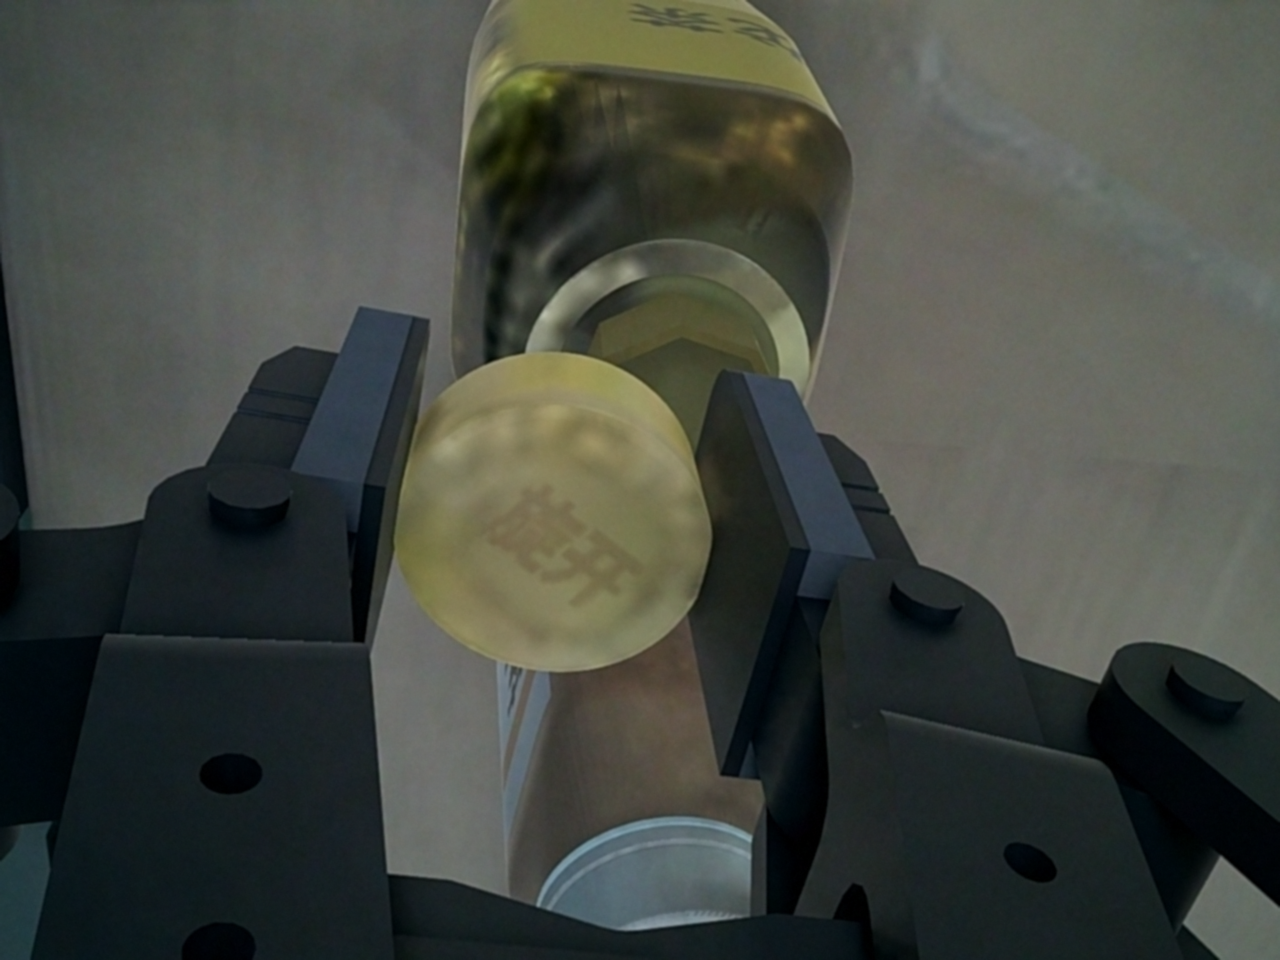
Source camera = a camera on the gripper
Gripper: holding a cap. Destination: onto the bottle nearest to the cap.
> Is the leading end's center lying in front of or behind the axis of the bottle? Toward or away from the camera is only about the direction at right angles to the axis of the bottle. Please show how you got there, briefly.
Leading end at (549, 481), bottle at (681, 425)
Gap along the axis ≈ 17.0 mm
Pushed straight on, it lands at (548, 408)
Its miss has a component of 32.6 px toward the viewer
Scale that way ≈ 7.77 px/mm
Offset = 32.6 / 7.77 = 4.2 mm
Answer: in front

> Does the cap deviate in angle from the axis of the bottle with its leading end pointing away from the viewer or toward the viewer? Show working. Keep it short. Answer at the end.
If it were straight, the cap would be seen about 29° from end-on
It's seen about 28° from end-on
Its back end leans 29 - 28 = 1° toward the viewer, so its leading end points away from the viewer
Answer: away

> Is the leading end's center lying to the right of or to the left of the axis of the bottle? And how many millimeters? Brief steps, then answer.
Leading end at (549, 481), bottle at (681, 425)
Gap along the axis ≈ 17.0 mm
Pushed straight on, it lands at (548, 408)
Its miss has a component of 130.1 px to the left
Scale that way ≈ 8.68 px/mm
Offset = 130.1 / 8.68 = 15.0 mm
Answer: left, 15.0 mm

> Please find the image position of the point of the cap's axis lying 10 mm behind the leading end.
(548, 529)

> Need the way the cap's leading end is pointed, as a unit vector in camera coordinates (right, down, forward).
[-0.05, -0.46, 0.88]

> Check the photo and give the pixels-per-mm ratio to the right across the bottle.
8.6
